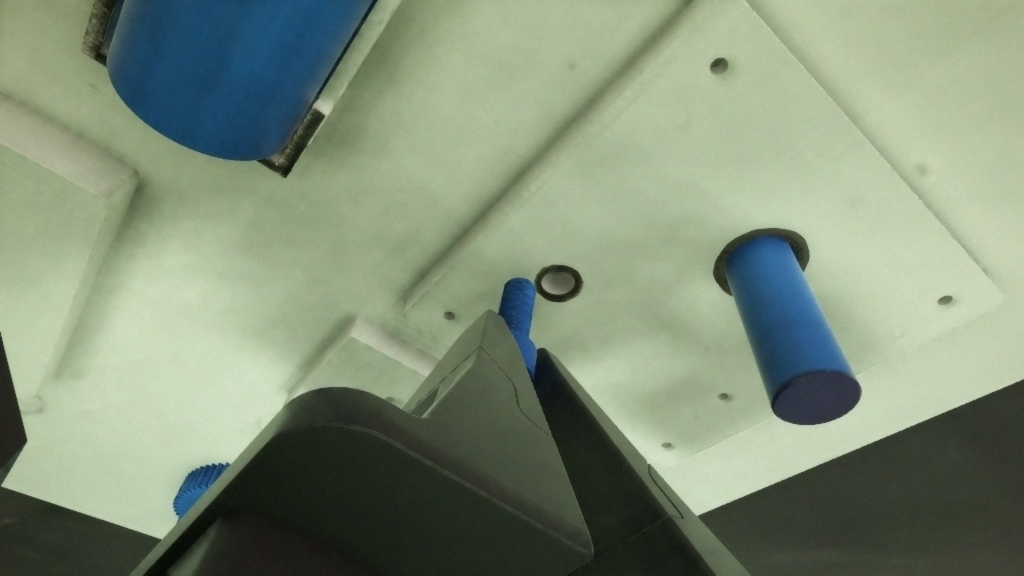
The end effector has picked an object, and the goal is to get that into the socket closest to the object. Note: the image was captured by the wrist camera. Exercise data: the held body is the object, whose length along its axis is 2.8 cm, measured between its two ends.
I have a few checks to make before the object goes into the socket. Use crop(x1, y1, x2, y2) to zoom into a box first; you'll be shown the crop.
crop(410, 210, 590, 390)
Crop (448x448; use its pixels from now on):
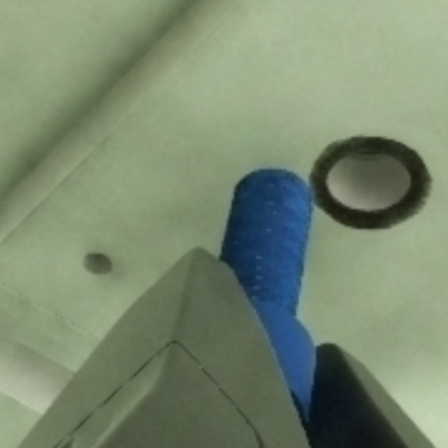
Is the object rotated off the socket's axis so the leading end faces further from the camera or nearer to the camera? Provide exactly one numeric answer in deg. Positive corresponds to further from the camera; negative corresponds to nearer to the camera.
1
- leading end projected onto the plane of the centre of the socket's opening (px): [277, 148]
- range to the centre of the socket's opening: 14.7 cm
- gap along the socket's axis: 7.8 mm
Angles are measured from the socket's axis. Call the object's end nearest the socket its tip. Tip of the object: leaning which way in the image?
Right
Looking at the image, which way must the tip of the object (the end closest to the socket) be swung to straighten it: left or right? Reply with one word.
left
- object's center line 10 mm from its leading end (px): [260, 268]
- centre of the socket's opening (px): [368, 184]
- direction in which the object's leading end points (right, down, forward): [0.13, -0.64, 0.76]
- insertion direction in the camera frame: [0.06, -0.66, 0.75]
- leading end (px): [273, 199]
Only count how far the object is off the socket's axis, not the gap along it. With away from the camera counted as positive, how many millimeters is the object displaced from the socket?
-4.4 mm
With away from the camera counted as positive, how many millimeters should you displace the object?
4.4 mm
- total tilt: 4 deg
